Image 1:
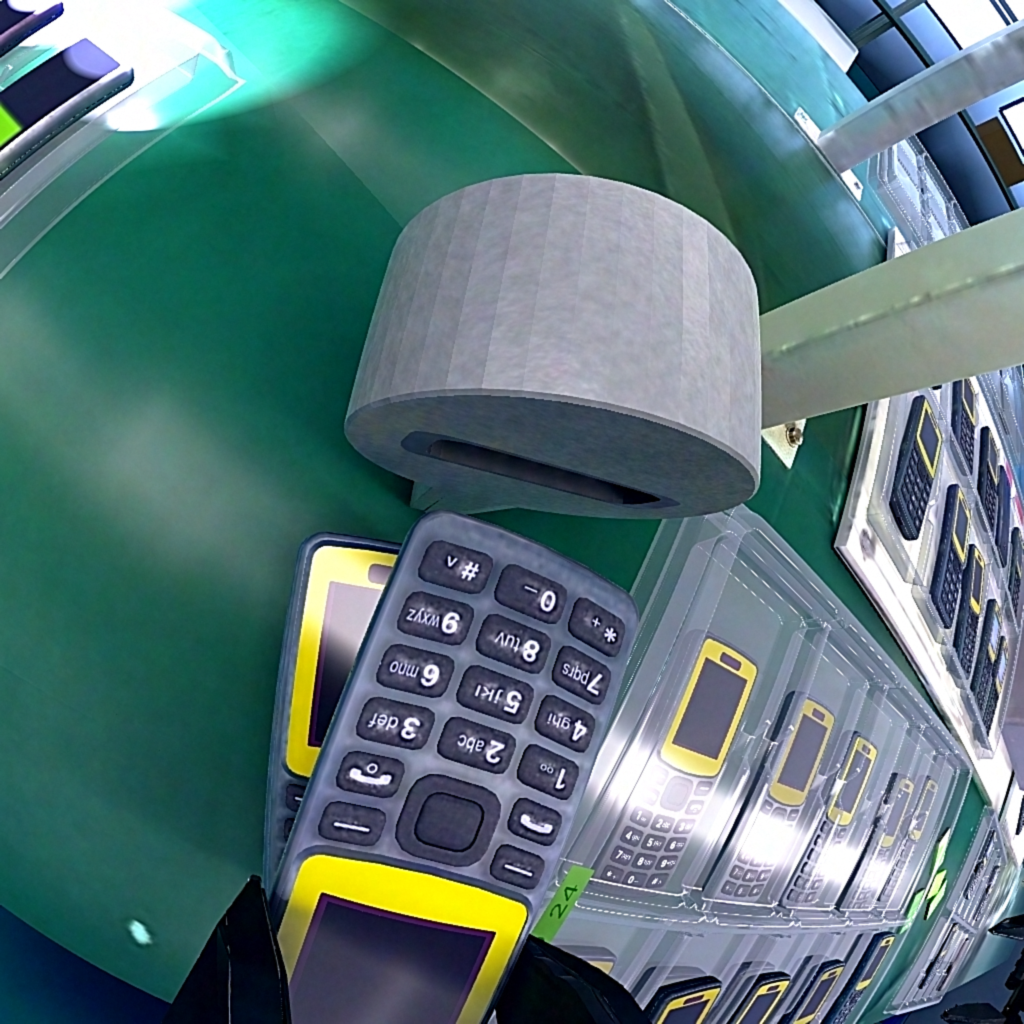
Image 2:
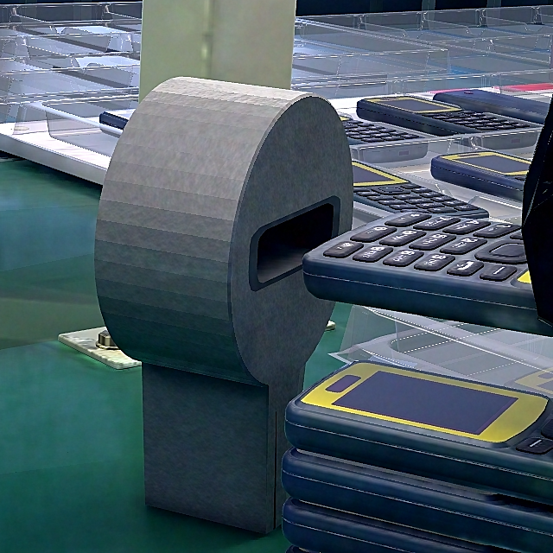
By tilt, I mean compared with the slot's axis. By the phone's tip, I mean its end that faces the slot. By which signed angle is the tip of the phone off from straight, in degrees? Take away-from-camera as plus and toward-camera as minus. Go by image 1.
+11°

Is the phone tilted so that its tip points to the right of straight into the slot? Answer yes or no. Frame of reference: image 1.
yes
